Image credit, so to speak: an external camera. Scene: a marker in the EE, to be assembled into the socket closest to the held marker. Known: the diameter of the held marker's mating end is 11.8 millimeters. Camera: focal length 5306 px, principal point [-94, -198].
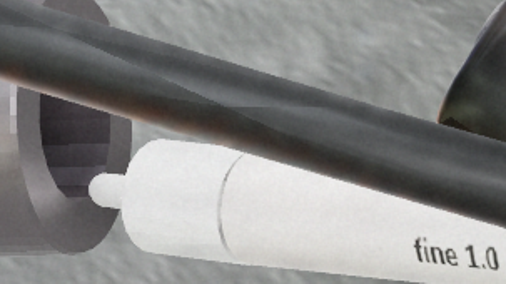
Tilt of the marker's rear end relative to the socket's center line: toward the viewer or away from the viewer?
toward
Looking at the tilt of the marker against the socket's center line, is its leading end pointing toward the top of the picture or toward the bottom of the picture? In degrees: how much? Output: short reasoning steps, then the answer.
Leading end at [92, 188]
30 mm back along its center line: [320, 215]
If it were straight, that would be at [356, 179]
The difference has a component of 34.4 px toward the bottom of the picture
At about 9.83 px/mm, that's 34.4 / 9.83 = 3.5 mm
Its rear end leans asin(3.5 / 30) = 7° that way, so its leading end points toward the top of the picture
=> up, 7°
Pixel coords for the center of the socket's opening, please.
[75, 120]
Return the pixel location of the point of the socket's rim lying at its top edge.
[72, 38]
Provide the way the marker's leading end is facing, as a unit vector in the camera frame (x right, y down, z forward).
[-0.75, -0.04, 0.66]
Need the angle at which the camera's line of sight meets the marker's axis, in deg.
51°
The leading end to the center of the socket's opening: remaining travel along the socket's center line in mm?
1.7 mm
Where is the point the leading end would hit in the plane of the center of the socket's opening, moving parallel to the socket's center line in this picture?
[78, 188]
